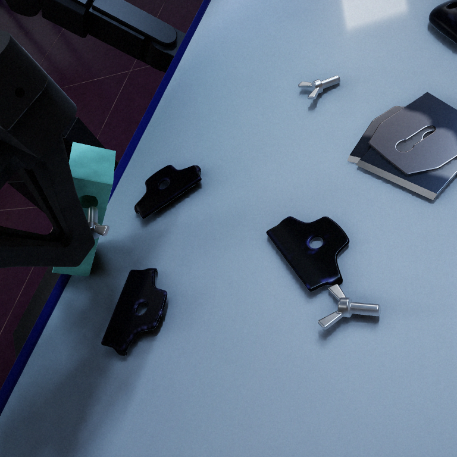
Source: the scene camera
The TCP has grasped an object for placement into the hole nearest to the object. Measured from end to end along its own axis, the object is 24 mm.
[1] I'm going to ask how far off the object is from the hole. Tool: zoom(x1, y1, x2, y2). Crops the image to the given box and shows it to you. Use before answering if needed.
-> zoom(40, 180, 140, 280)
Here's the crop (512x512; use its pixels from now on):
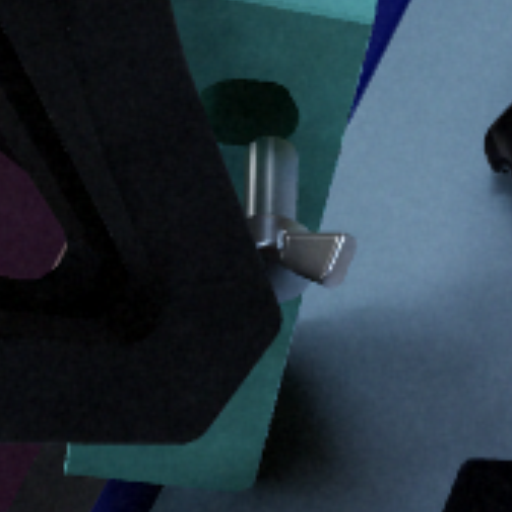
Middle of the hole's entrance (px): (247, 113)
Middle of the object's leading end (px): (271, 150)
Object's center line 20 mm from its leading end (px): (266, 306)
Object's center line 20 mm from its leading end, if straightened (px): (251, 314)
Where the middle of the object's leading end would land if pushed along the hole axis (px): (275, 114)
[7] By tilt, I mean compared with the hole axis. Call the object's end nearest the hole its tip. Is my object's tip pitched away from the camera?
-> Yes.
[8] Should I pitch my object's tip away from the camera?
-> No.
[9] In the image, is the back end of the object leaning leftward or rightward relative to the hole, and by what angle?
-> Rightward, 3°
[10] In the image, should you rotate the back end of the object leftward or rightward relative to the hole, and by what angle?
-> Leftward, 3°
